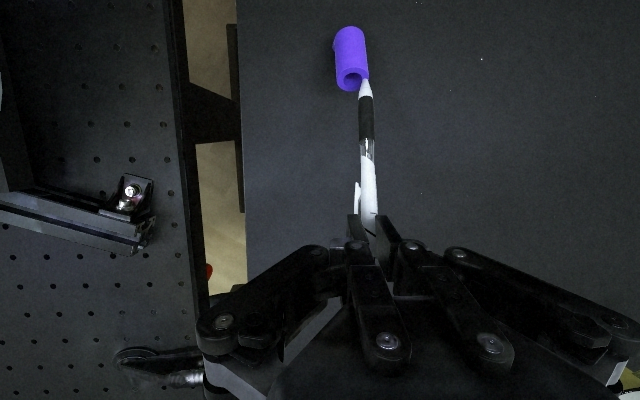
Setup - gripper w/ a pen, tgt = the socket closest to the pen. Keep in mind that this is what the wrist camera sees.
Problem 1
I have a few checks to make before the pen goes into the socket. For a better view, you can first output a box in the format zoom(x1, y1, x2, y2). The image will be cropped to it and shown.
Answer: zoom(320, 40, 420, 140)
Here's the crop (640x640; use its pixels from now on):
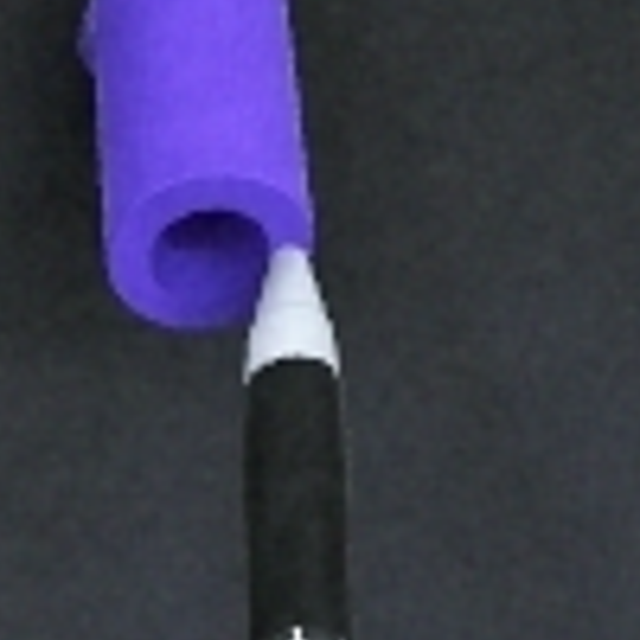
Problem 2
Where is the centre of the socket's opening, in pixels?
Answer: (209, 255)
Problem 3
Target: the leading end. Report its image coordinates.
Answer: (288, 257)
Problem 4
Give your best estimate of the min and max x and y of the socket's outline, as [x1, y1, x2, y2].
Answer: [148, 208, 270, 300]
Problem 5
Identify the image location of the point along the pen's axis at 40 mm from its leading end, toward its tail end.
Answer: (297, 549)
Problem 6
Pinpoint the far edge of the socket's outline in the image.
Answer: (214, 299)
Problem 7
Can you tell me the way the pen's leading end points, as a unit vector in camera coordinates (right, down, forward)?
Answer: [0.03, -0.93, 0.35]
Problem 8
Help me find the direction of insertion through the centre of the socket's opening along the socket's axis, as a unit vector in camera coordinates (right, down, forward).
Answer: [-0.03, -0.93, 0.37]
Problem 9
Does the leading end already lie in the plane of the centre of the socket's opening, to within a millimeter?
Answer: Yes
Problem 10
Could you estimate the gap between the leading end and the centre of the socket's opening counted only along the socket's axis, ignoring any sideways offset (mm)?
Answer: 0 mm
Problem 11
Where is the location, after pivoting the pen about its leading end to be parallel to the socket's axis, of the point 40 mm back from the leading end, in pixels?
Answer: (319, 546)
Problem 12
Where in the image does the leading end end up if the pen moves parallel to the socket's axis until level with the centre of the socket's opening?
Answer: (288, 255)
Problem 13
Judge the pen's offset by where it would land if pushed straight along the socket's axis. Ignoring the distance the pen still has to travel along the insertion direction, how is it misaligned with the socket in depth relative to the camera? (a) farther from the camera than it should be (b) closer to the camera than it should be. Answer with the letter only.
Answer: a
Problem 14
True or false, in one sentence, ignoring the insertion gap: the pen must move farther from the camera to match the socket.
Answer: False, it must not move farther from the camera.
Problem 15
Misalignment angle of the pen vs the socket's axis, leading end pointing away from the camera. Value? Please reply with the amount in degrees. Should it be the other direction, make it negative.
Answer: 0.0
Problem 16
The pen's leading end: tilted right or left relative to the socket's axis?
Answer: Right
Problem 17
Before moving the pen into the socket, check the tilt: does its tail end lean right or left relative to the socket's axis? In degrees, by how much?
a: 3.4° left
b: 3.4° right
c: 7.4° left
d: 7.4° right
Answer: a
